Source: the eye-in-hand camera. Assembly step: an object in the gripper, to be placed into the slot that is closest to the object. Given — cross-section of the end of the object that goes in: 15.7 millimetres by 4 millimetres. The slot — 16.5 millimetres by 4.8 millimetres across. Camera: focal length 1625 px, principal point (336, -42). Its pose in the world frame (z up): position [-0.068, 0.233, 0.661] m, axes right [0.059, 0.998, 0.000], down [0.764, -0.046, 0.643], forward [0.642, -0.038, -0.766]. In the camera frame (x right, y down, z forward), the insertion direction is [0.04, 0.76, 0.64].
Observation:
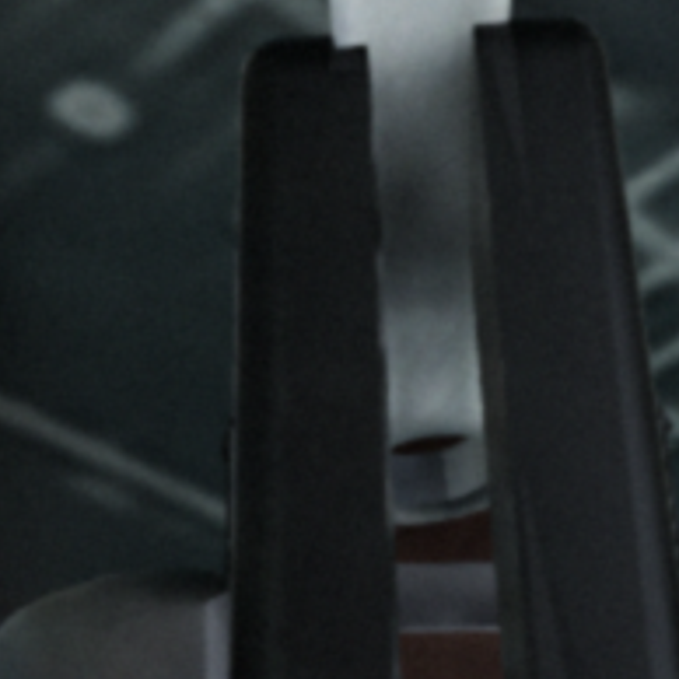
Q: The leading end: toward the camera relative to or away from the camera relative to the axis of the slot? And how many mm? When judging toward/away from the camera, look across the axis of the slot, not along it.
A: Away, 7 mm
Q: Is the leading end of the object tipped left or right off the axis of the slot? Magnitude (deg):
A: 0 degrees
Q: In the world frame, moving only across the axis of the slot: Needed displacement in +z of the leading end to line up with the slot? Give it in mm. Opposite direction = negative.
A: 7
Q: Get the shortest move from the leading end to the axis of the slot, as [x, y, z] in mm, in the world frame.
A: [0.0, -0.5, 6.7]
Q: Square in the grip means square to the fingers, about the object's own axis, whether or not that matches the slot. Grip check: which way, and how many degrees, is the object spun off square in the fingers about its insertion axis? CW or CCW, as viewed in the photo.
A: CCW 5°
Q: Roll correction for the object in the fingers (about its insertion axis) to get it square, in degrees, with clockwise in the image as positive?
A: 5°
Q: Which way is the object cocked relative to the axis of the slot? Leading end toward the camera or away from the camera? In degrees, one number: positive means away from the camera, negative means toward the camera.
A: 6
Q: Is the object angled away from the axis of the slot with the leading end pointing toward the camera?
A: No
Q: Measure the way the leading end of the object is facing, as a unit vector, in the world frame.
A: [1.00, -0.01, -0.10]
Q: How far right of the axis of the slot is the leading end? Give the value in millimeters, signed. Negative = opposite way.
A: 0
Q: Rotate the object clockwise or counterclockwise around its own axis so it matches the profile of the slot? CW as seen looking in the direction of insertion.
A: Clockwise
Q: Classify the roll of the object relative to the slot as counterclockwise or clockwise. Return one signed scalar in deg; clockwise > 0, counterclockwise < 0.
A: -6
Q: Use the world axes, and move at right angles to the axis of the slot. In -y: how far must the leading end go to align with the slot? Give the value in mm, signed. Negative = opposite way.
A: 0
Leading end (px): (426, 497)
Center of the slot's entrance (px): (424, 597)
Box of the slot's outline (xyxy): [312, 565, 538, 629]
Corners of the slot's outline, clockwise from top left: (313, 569), (532, 565), (538, 626), (312, 629)
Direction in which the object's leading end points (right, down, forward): [0.05, 0.70, 0.71]
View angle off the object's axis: 26 degrees
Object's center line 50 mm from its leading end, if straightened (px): (423, 10)
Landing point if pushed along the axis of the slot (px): (426, 514)
